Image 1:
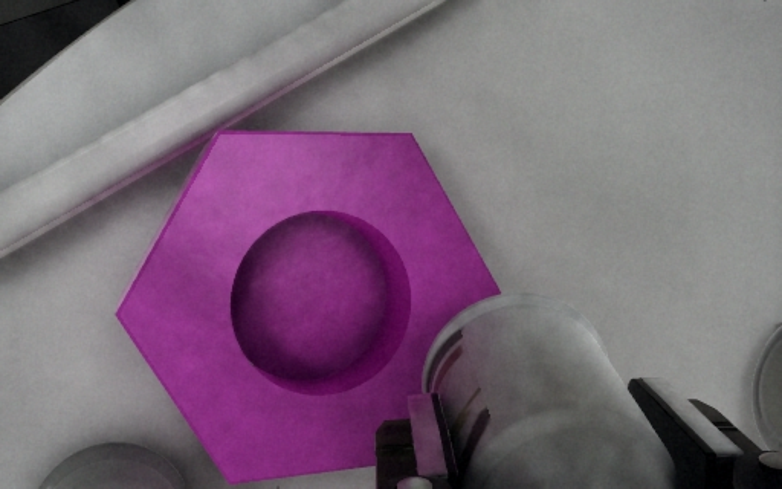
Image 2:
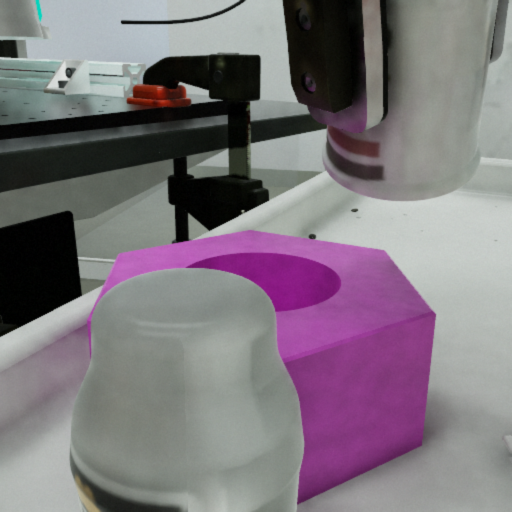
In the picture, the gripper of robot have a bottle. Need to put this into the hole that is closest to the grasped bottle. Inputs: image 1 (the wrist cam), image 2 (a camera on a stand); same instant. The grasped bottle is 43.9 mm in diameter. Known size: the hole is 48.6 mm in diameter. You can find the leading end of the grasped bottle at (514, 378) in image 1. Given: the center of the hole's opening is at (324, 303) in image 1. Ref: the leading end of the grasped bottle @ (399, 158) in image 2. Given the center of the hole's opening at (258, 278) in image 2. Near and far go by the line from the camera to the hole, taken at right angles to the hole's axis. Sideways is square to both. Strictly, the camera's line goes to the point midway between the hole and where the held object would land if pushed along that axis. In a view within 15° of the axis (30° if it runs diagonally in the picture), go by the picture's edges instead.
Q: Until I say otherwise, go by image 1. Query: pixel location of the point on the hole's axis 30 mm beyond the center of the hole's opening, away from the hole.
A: (355, 314)
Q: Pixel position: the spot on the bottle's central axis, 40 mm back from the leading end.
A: (555, 474)
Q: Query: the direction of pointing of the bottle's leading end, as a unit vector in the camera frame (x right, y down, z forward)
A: [-0.04, -0.28, 0.96]
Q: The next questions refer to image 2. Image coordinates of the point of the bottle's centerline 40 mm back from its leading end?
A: (409, 18)
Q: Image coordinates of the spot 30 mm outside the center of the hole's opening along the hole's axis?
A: (259, 178)
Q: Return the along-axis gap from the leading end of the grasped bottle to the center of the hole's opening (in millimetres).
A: 34.8 mm
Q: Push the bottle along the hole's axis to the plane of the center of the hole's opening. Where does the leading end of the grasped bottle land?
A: (389, 272)
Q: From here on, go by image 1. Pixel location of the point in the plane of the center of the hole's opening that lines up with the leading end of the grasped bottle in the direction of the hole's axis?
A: (455, 355)
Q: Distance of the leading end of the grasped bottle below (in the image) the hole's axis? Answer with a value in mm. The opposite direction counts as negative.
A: 0.6
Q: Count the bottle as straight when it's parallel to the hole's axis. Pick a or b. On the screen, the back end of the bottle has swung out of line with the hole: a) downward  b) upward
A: a
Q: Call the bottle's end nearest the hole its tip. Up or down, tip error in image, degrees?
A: Up 20°
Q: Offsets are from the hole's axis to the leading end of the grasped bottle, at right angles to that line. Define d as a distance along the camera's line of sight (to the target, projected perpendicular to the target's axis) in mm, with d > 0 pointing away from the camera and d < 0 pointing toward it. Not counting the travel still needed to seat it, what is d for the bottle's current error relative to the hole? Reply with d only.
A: 40.7
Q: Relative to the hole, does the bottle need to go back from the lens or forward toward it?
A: Forward toward the lens, 40.7 mm.
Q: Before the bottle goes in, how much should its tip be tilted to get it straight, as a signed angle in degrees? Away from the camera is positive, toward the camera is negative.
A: -9°
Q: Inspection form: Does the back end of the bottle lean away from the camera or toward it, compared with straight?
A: The back end leans 9° toward the camera.
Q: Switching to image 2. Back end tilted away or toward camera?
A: toward
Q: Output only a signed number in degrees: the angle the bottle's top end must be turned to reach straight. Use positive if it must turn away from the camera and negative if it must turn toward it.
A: 22
